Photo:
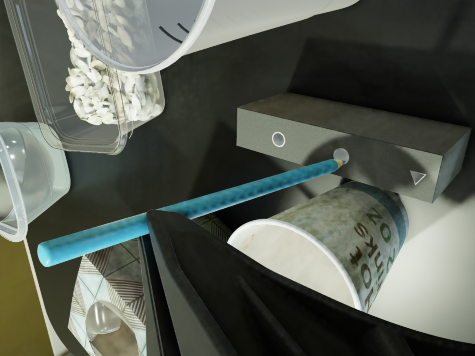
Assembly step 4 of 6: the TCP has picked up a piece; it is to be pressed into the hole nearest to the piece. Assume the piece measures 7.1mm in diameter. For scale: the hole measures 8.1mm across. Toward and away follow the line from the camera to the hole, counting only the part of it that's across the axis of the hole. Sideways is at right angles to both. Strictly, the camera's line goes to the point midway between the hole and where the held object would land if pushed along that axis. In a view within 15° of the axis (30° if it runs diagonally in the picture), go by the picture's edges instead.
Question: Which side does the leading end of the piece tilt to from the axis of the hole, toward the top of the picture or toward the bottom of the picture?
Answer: Down
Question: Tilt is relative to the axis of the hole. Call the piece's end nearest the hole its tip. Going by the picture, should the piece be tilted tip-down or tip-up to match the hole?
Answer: tip-up
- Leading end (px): x=344, y=161
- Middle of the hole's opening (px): x=341, y=156
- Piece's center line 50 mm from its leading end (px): x=295, y=176
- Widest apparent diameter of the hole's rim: 14 px
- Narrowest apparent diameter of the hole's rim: 12 px
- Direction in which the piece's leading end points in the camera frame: [0.66, -0.18, 0.73]
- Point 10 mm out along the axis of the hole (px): x=333, y=161
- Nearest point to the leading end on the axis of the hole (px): x=339, y=157
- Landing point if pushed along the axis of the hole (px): x=346, y=160
